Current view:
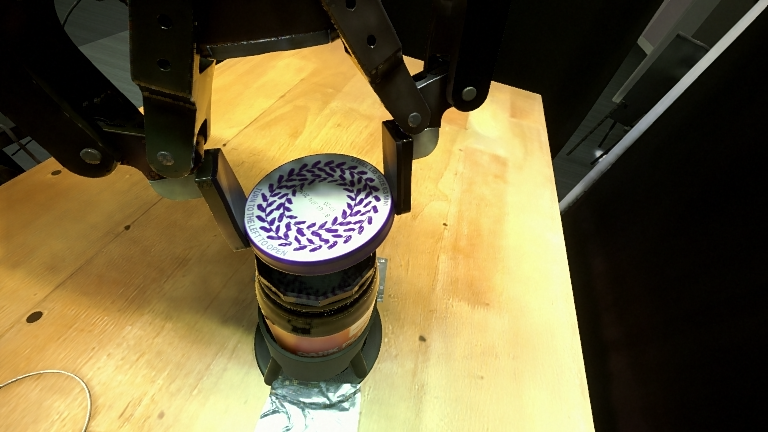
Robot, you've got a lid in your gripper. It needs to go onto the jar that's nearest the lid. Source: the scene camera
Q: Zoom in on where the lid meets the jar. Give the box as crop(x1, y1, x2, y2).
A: crop(190, 110, 450, 370)
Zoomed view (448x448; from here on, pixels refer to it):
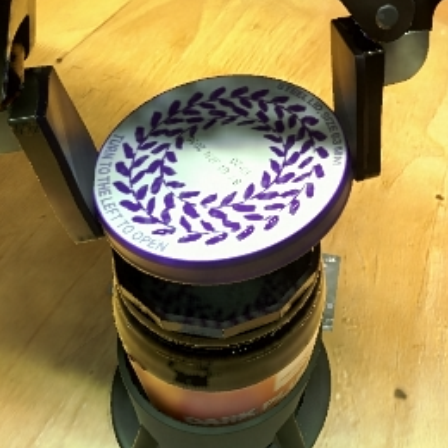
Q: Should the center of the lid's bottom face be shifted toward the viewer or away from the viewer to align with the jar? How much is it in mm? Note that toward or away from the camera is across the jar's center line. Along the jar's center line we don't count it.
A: toward, 4.3 mm
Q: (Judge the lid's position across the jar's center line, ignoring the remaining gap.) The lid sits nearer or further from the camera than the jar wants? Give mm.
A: Further, 4.3 mm.
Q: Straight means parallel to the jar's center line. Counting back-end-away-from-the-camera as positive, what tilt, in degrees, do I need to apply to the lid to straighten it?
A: -2 degrees
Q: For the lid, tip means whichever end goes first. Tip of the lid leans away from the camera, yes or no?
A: No
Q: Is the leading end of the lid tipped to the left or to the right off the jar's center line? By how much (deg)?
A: right, 9°
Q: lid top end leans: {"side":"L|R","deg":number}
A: {"side":"L","deg":9}
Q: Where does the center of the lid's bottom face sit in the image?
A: (228, 173)
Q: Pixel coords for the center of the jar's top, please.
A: (220, 229)
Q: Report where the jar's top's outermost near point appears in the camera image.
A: (224, 328)
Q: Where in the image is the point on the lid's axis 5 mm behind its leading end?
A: (224, 160)
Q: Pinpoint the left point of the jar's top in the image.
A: (110, 236)
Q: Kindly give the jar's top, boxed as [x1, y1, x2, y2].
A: [111, 154, 321, 327]
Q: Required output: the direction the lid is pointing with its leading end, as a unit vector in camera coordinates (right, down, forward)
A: [0.02, 0.64, 0.77]
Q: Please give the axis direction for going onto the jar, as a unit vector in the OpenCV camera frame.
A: [-0.15, 0.63, 0.76]
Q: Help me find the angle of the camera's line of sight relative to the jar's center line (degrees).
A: 34°
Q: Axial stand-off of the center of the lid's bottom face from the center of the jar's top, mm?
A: 20.3 mm
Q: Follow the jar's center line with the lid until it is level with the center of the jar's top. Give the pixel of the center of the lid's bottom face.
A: (229, 217)
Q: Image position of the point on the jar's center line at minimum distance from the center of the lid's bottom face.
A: (218, 186)
